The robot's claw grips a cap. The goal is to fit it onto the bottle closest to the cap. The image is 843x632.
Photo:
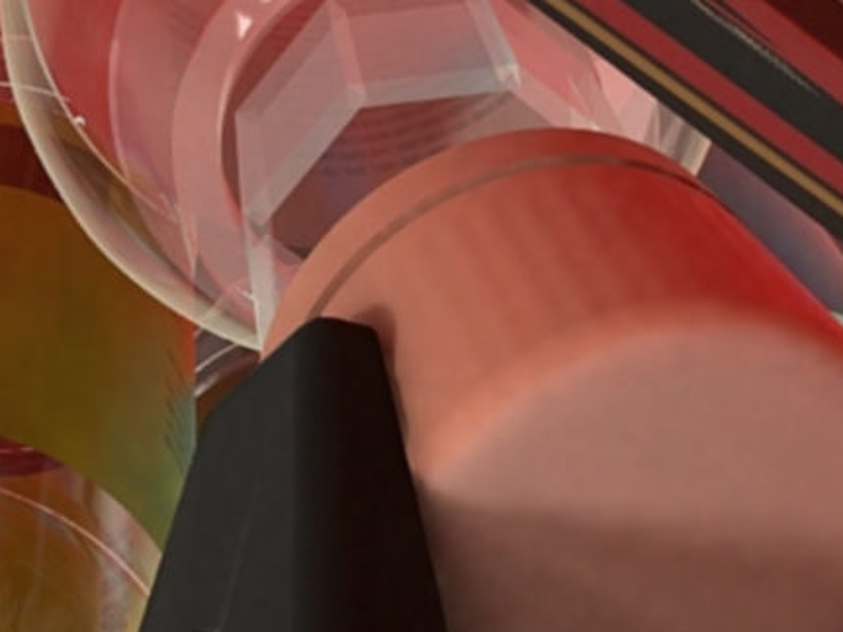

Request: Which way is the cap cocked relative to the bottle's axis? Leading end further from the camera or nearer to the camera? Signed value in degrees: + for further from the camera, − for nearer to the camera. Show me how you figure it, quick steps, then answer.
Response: Leading end at [511, 375]
20 mm back along its center line: [655, 577]
If it were straight, that would be at [570, 561]
The difference has a component of 45.8 px further from the camera
At about 17.62 px/mm, that's 45.8 / 17.62 = 2.6 mm
Its back end leans asin(2.6 / 20) = 7° that way, so its leading end points nearer to the camera
So: -7
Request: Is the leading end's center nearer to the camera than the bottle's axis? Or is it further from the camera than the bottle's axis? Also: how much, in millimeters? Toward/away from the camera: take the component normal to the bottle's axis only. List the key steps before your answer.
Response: Leading end at [511, 375], bottle at [448, 264]
Gap along the axis ≈ 5.0 mm
Pushed straight on, it lands at [499, 337]
Its miss has a component of 84.7 px further from the camera
Scale that way ≈ 15.8 px/mm
Offset = 84.7 / 15.8 = 5.4 mm
So: Further, 5.4 mm
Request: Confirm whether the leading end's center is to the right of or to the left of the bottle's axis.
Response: Right
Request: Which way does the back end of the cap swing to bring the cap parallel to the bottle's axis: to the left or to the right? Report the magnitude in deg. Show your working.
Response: Leading end at [511, 375]
20 mm back along its center line: [655, 577]
If it were straight, that would be at [570, 561]
The difference has a component of 77.4 px to the right
At about 21.11 px/mm, that's 77.4 / 21.11 = 3.7 mm
Its back end leans asin(3.7 / 20) = 11° that way, so its leading end points to the left
So: Left, 11 degrees
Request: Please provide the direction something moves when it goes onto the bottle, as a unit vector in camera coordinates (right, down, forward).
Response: [-0.07, -0.47, 0.88]
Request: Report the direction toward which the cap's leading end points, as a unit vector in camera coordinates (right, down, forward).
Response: [-0.28, -0.51, 0.81]
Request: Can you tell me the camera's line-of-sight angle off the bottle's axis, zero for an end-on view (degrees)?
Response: 24 degrees
